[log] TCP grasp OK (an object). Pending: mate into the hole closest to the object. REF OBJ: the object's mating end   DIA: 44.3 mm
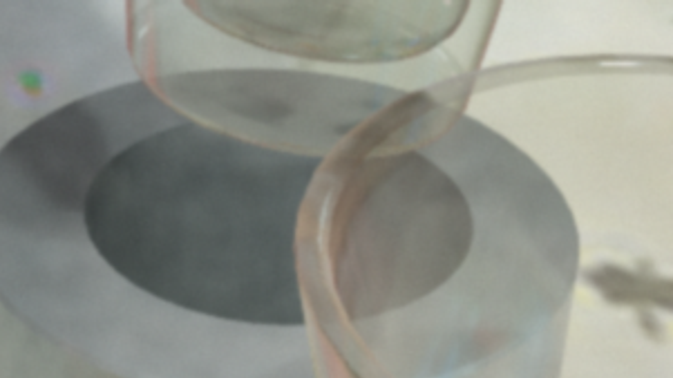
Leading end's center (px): (299, 75)
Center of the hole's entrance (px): (282, 211)
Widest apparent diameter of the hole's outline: 388 px
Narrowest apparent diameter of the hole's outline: 209 px
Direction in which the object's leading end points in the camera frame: [-0.23, 0.78, 0.58]
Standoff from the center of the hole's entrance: 17 mm
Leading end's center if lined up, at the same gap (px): (287, 82)
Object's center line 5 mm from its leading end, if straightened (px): (301, 35)
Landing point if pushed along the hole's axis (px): (294, 203)
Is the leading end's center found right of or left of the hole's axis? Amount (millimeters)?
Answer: Right, 1 mm
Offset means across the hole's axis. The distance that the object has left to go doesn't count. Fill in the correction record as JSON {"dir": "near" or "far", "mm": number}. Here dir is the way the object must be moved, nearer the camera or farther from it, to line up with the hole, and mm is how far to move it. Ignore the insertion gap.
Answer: {"dir": "near", "mm": 2}
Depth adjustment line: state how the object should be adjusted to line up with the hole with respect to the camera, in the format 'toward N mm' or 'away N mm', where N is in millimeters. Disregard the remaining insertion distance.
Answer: toward 2 mm
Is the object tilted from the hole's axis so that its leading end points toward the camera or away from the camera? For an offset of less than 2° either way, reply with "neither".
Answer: neither
